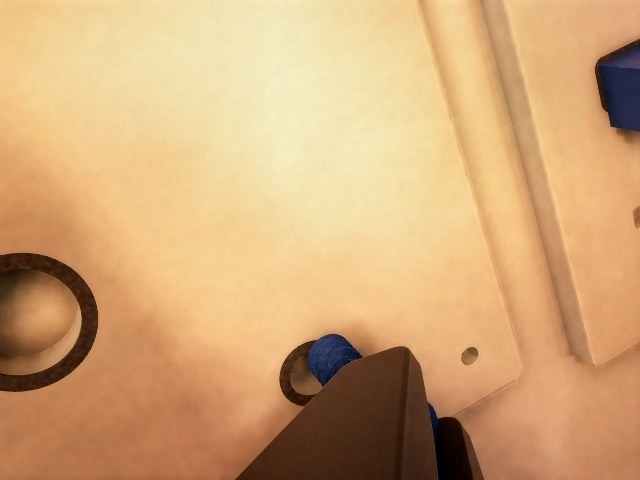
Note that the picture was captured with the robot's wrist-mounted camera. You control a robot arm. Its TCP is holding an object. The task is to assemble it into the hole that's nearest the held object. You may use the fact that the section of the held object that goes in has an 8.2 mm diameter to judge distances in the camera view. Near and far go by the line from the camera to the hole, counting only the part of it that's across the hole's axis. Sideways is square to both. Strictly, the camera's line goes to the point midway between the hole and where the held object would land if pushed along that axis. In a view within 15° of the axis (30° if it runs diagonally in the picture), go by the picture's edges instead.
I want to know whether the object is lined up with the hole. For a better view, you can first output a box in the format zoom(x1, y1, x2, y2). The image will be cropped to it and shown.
zoom(230, 270, 380, 420)
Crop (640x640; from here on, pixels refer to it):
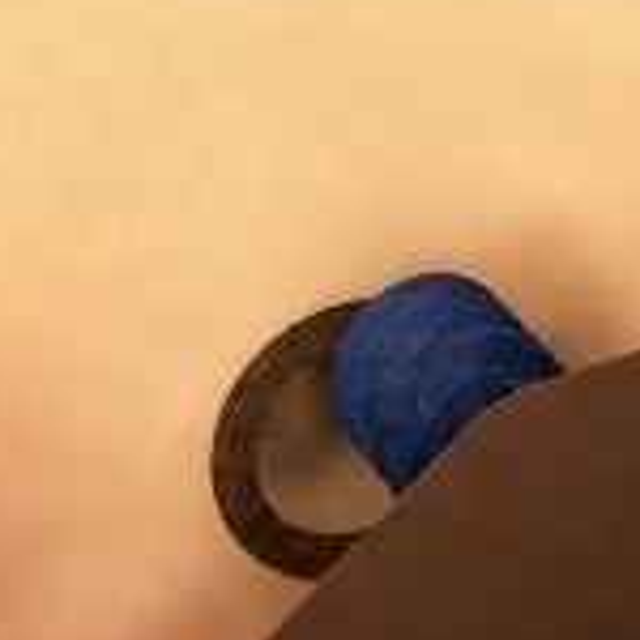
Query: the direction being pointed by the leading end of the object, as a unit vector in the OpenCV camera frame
[-0.35, -0.29, 0.89]
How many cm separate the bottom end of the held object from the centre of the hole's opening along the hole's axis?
0.11 cm
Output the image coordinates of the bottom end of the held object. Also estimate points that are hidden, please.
[419, 362]
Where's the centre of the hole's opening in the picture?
[357, 442]
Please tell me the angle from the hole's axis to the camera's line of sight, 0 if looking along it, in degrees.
33 degrees
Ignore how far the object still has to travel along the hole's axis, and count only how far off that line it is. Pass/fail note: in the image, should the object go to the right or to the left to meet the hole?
To the left
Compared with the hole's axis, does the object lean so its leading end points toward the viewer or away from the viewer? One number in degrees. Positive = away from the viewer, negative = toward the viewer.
-1
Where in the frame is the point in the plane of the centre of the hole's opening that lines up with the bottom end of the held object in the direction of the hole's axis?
[410, 351]
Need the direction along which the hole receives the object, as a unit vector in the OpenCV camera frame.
[-0.36, -0.26, 0.90]
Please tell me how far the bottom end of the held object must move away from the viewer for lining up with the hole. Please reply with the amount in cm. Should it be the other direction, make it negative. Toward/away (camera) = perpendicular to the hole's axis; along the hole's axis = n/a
0.16
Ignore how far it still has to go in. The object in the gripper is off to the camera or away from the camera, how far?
To the camera, 1.6 mm.
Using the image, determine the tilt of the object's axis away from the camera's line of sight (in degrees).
33 degrees
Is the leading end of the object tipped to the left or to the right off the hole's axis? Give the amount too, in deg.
Right, 1 degree
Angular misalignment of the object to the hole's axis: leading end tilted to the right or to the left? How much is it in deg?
Right, 1 degree
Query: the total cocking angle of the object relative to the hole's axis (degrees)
2 degrees
